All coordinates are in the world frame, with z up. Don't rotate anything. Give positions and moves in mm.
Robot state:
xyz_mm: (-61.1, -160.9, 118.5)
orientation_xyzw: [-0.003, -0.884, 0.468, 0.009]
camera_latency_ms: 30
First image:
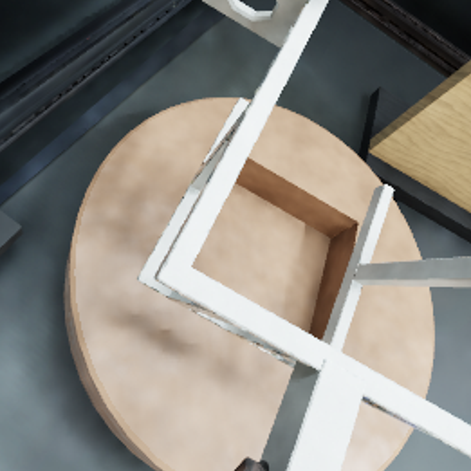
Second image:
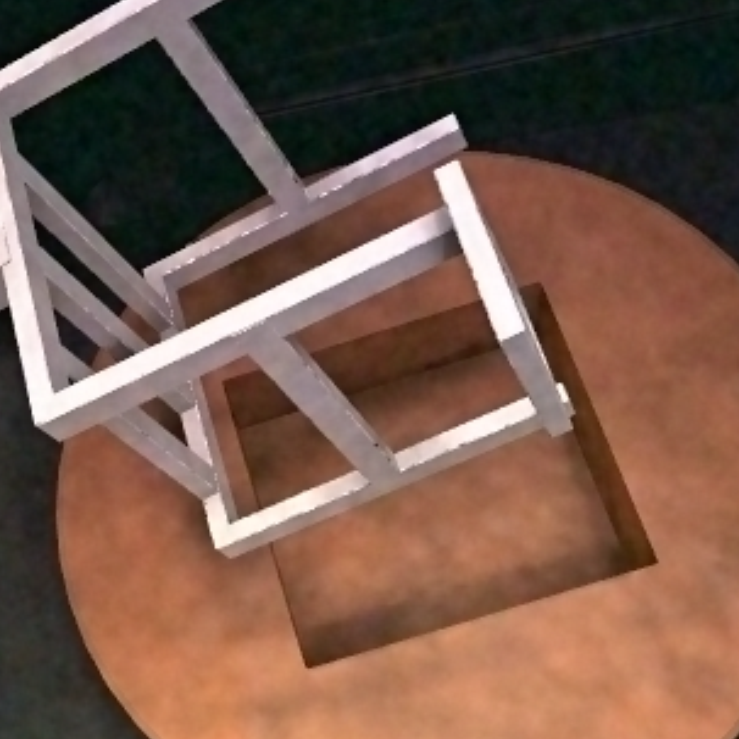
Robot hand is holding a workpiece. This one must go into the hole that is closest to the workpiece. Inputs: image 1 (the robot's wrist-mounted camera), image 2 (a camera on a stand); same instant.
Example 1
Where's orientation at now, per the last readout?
[-0.003, -0.884, 0.468, 0.009]
